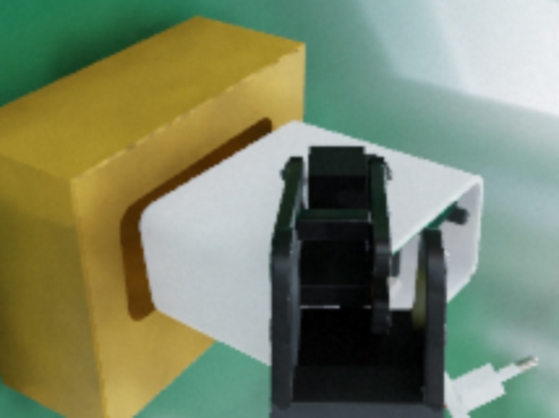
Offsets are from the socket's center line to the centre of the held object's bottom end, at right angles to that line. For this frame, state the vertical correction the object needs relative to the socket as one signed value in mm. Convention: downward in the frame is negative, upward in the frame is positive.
-3.0 mm
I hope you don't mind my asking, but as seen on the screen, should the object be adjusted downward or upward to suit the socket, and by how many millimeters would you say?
Downward, 3.0 mm
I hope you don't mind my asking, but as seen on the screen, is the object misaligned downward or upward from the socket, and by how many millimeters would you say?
Upward, 3.0 mm
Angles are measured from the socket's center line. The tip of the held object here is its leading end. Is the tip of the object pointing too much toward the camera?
No
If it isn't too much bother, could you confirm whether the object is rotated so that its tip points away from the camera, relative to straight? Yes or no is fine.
Yes
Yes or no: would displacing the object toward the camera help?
No
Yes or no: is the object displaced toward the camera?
Yes
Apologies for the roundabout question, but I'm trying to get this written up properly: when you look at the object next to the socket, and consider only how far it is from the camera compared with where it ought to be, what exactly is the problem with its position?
It's too close to the camera
